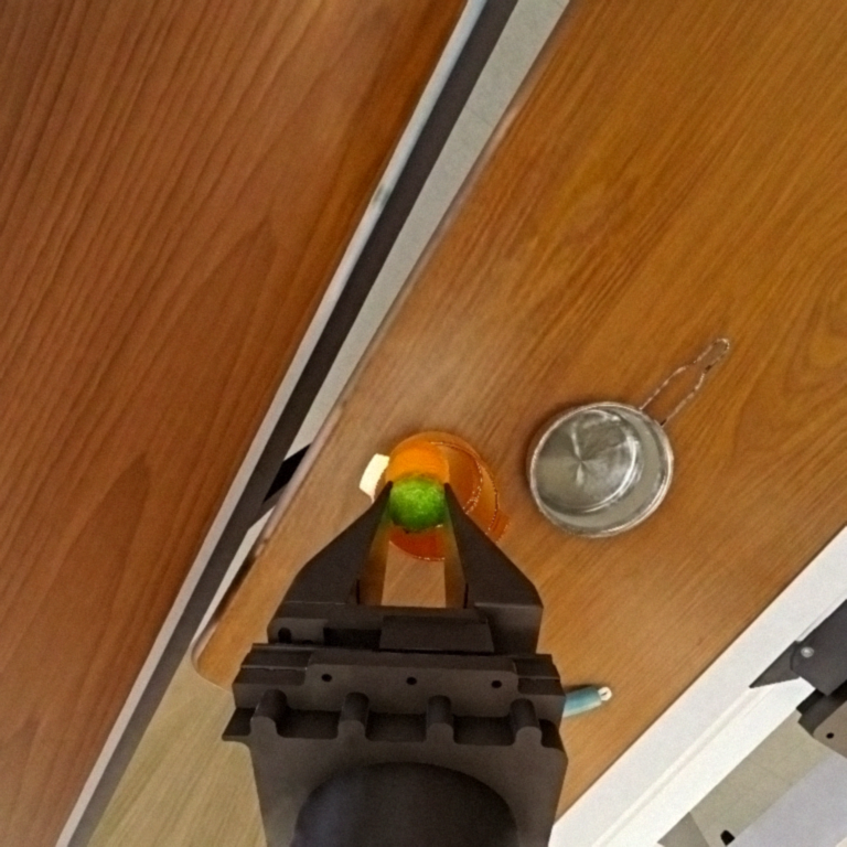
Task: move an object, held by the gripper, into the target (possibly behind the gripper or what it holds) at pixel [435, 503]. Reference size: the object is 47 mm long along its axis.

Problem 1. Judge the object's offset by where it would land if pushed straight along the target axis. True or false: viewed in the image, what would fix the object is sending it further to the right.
True

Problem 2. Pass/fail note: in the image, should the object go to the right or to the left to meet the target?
To the right

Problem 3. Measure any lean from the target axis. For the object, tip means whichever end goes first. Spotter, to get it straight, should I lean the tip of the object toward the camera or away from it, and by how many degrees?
Away from the camera, 8°

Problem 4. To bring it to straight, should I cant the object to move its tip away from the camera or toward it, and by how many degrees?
Tip away from the camera, 8°

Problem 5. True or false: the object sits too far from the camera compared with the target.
False

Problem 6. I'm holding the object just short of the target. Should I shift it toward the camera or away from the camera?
I should shift it away from the camera.

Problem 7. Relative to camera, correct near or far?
Far
